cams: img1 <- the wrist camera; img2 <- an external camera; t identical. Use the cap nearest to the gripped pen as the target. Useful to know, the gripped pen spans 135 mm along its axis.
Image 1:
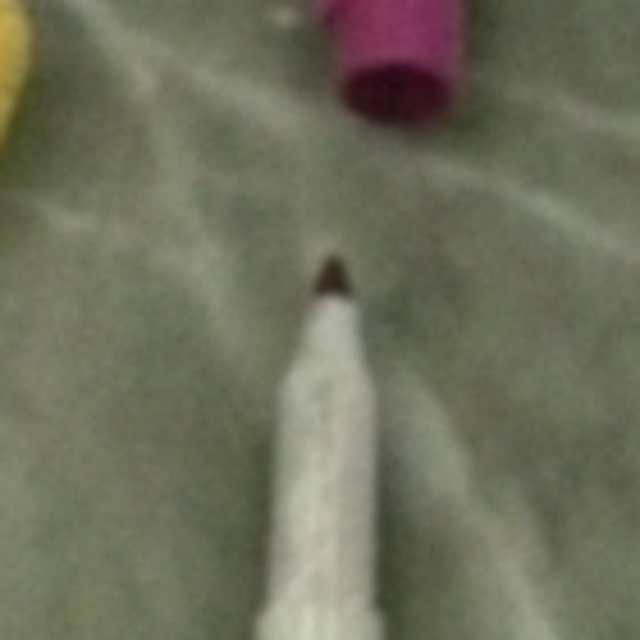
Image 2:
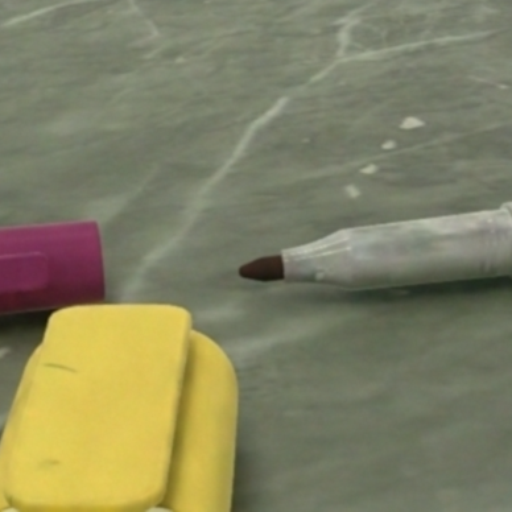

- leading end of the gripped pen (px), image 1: (333, 255)
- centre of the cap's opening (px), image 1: (397, 94)
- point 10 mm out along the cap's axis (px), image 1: (394, 181)
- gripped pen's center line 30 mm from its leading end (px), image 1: (321, 561)
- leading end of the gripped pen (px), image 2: (238, 272)
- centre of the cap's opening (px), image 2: (100, 261)
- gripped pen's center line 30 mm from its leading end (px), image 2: (470, 245)
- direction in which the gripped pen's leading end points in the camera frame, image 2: [-0.99, 0.11, -0.01]
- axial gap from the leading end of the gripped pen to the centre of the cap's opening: 17 mm
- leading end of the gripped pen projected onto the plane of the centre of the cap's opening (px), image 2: (105, 285)
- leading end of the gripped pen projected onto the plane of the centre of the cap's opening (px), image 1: (341, 101)
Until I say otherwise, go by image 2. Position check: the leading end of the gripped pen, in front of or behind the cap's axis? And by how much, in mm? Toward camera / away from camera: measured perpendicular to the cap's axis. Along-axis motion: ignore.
in front, 4 mm
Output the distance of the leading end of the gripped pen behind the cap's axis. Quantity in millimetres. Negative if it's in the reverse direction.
-4
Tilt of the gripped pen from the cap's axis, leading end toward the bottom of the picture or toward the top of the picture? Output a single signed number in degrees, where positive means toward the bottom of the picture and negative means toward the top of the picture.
+1
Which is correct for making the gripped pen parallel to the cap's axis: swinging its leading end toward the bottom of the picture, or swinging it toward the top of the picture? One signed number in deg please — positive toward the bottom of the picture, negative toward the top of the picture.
-1
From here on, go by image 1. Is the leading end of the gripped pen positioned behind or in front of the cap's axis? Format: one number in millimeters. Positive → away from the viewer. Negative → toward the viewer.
+1
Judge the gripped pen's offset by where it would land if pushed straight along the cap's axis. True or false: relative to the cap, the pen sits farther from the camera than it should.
True
